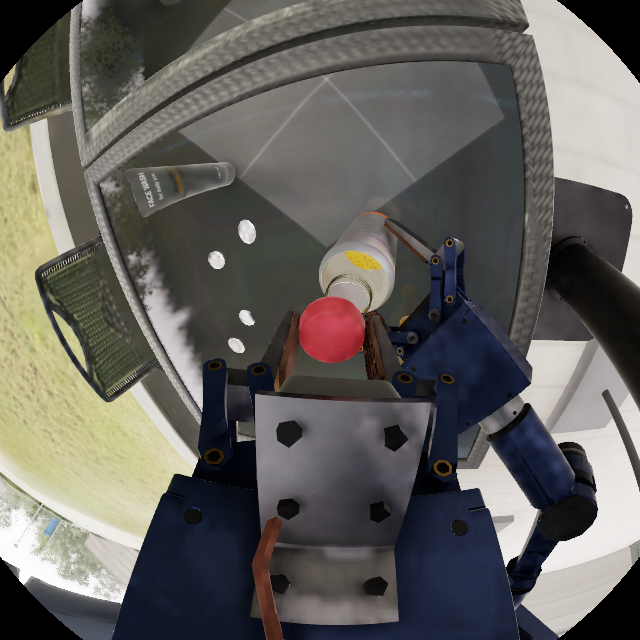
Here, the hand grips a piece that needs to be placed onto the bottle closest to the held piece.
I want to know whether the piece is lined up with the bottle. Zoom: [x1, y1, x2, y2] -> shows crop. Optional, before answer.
[290, 250, 400, 360]
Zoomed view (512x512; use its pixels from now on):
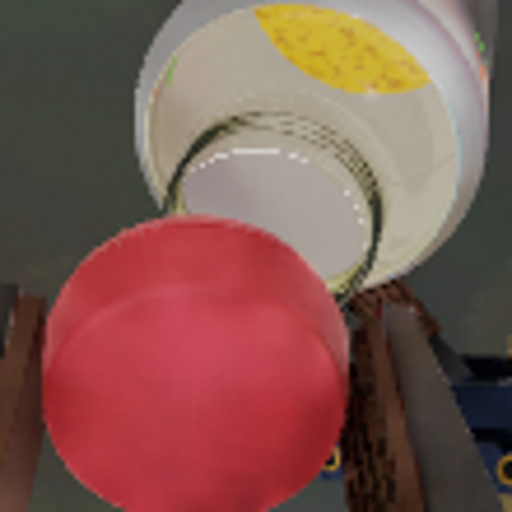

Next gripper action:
Tilt the piece's rear end 12.1° to the left and 5.2° further from the camera, pivoting on its leading end. Shift the piece 3 mm to the right and 7 mm nearer to the camera. Then push it straight on.

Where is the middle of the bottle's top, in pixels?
(264, 240)

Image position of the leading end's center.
(196, 335)

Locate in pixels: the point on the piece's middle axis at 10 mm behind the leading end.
(195, 378)

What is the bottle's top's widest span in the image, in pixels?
211

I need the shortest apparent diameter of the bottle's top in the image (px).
179

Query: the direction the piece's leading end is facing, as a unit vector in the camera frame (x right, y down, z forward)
[0.05, -0.53, 0.84]

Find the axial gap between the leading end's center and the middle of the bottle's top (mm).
18

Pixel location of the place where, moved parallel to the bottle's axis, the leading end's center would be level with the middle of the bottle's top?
(226, 267)

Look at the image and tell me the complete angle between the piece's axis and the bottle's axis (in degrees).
13.1
